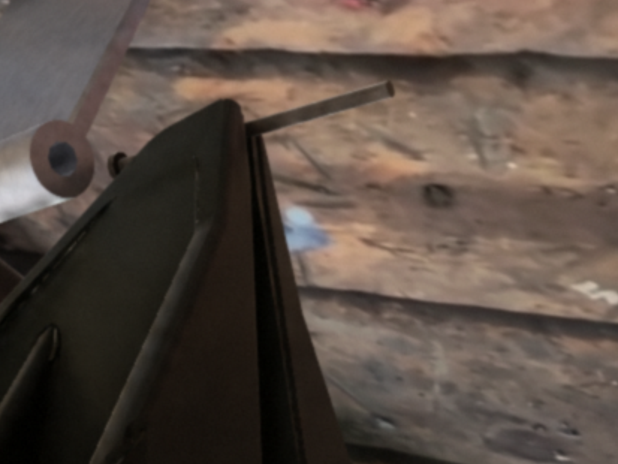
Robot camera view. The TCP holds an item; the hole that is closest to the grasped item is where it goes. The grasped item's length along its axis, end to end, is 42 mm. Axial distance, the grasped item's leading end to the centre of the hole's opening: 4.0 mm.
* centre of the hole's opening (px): (62, 158)
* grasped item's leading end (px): (116, 167)
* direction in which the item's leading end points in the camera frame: [-0.80, 0.26, 0.53]
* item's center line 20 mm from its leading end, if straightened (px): (219, 132)
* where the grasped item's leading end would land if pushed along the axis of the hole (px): (98, 174)
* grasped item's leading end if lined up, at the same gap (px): (81, 151)

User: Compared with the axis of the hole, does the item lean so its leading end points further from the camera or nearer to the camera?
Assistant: nearer

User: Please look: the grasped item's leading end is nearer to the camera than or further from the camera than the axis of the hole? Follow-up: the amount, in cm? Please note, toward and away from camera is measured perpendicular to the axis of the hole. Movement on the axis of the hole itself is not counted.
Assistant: 0.49 cm further
